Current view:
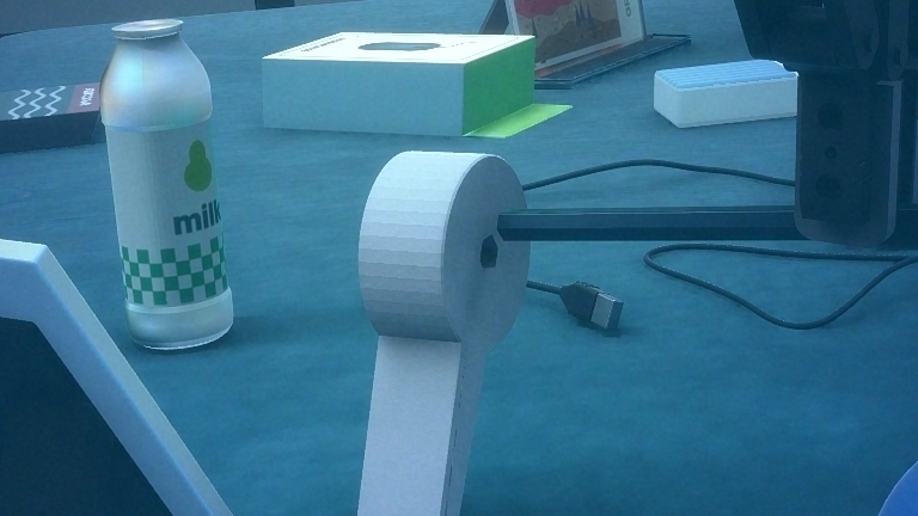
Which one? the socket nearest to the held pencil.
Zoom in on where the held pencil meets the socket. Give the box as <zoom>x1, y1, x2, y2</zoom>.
<zoom>430, 120, 610, 300</zoom>
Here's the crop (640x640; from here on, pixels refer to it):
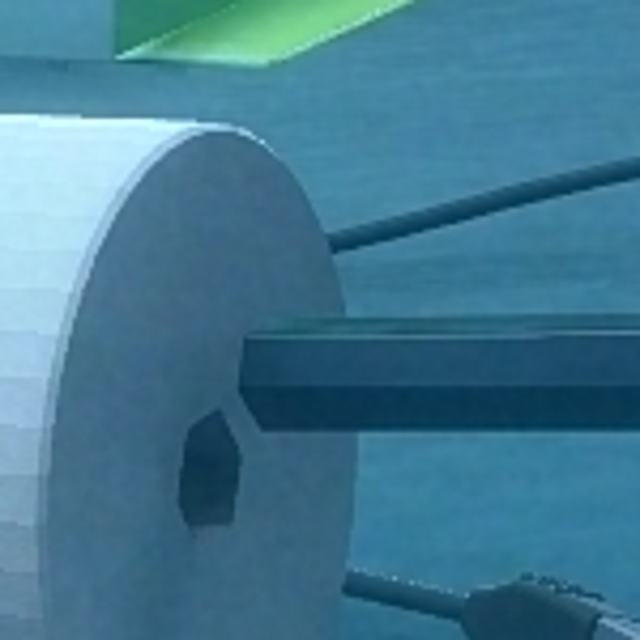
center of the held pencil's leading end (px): [266, 374]
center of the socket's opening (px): [209, 479]
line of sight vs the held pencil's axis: 57 deg
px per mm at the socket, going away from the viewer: 6.0
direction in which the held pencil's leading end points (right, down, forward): [-0.83, 0.00, 0.56]
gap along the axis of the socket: 5.2 mm
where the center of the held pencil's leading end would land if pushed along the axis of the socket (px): [201, 371]
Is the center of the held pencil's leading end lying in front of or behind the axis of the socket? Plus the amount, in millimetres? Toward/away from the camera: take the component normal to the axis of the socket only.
2.5 mm in front
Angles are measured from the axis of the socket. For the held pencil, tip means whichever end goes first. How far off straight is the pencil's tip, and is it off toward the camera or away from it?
7°, away from the camera
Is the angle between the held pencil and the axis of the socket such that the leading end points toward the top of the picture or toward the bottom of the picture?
down
